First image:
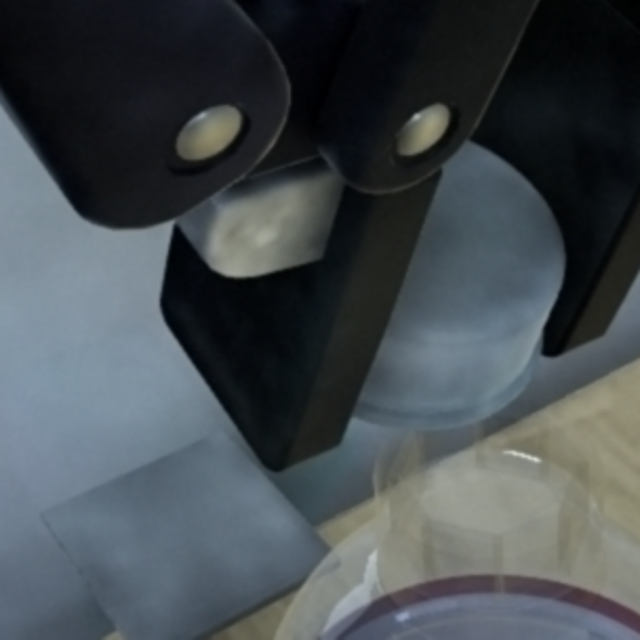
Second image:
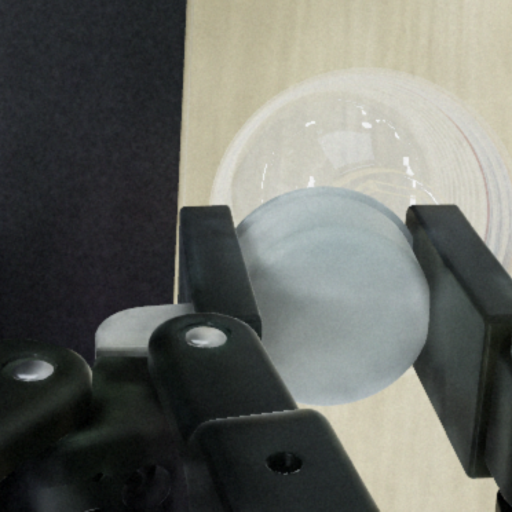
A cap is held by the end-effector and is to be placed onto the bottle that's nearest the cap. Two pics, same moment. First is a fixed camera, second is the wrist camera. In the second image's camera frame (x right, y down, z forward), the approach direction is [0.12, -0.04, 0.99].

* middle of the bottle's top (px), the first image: (487, 469)
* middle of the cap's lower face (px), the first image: (391, 306)
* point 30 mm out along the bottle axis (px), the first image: (478, 249)
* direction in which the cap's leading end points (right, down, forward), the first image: [-0.18, 0.70, 0.69]
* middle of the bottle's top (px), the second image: (385, 248)
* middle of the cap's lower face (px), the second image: (317, 281)
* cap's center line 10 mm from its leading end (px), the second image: (329, 314)
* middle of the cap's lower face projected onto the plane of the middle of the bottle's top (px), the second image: (310, 258)
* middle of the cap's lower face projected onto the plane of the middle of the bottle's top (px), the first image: (409, 530)
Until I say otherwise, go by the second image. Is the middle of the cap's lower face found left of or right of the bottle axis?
left
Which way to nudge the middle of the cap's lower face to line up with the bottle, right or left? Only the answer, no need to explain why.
right
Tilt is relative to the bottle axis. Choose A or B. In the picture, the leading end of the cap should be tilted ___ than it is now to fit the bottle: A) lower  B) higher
A
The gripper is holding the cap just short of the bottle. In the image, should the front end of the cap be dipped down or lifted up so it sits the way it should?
down
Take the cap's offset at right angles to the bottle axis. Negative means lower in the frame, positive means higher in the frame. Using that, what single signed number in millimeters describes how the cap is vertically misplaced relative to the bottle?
-1.8 mm
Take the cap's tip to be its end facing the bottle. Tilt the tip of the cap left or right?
Right
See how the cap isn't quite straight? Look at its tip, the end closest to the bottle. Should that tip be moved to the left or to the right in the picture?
Right
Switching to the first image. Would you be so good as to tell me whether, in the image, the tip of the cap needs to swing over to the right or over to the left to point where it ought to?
It needs to swing 17.5° over to the right.
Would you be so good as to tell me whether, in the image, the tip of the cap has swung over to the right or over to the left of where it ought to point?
It has swung 17.5° over to the left.
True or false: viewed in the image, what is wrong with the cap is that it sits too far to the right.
False
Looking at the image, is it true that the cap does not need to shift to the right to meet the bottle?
No
